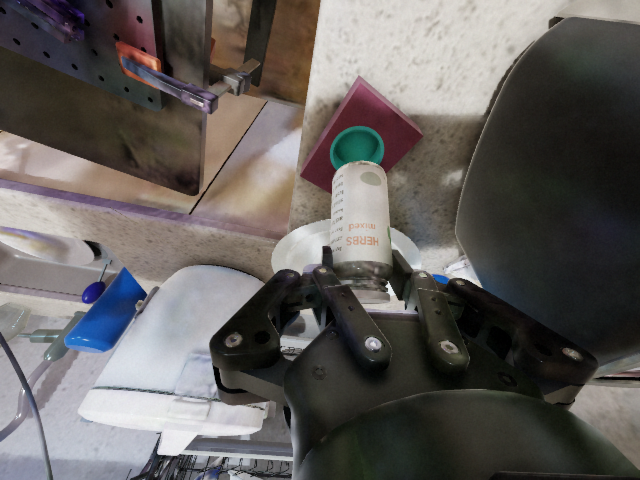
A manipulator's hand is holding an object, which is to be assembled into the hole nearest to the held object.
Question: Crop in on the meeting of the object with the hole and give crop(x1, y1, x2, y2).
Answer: crop(200, 30, 480, 310)
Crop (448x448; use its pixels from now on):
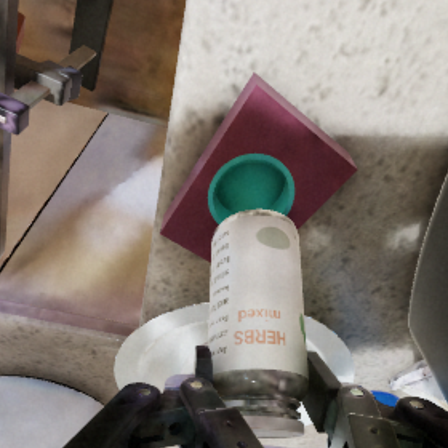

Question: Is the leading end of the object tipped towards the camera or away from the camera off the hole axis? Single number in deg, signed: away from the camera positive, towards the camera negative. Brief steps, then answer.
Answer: If it were straight, the object would be seen about 33° from end-on
It's seen about 53° from end-on
Its back end leans 53 - 33 = 20° away from the camera, so its leading end points towards the camera
So: -20

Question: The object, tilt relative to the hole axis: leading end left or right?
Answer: right

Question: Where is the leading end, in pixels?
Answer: (254, 235)

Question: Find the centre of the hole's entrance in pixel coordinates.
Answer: (250, 198)

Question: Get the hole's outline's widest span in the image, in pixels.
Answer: 78

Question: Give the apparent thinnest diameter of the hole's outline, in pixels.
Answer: 70

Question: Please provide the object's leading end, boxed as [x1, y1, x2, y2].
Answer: [214, 207, 295, 257]

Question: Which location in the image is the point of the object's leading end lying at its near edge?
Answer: (250, 207)

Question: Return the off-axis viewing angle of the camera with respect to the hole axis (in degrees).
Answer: 27

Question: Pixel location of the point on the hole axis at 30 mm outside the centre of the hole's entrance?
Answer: (252, 224)

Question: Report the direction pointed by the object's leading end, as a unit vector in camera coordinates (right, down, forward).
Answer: [0.05, -0.93, 0.36]

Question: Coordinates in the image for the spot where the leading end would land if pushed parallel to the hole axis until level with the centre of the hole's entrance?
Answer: (251, 199)

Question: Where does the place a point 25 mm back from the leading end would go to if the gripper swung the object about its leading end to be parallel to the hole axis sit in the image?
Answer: (256, 262)
